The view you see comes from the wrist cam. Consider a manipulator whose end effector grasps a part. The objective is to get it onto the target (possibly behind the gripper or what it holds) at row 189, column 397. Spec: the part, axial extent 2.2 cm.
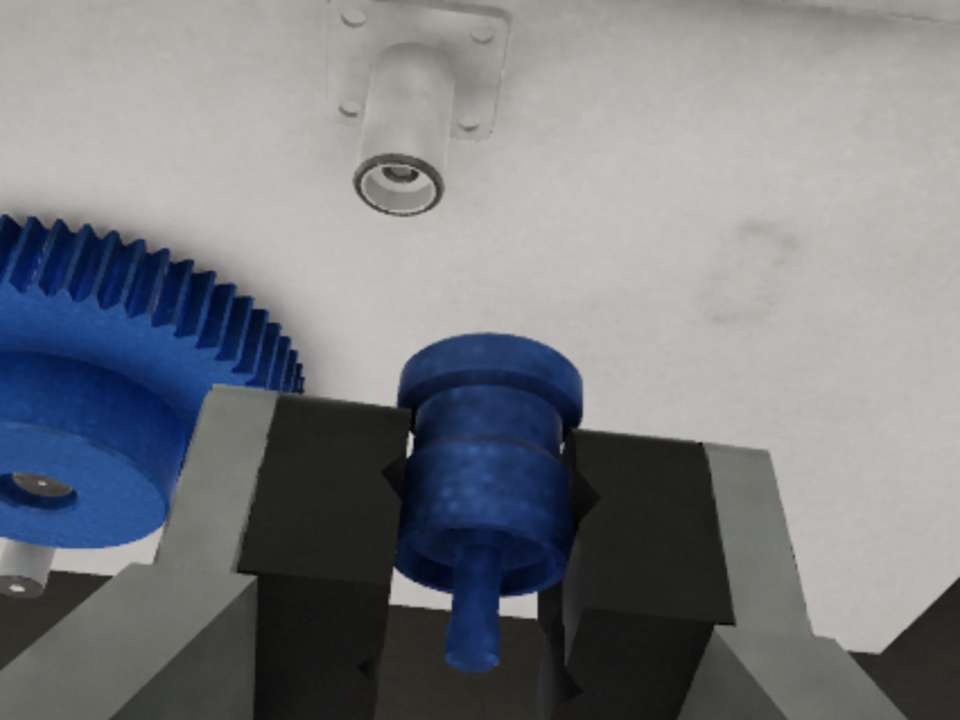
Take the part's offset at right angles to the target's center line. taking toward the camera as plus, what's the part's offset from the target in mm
+2 mm
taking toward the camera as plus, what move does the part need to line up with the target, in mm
-2 mm
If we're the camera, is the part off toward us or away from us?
toward us
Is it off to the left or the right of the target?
right
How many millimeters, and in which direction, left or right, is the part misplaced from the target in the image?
10 mm, right
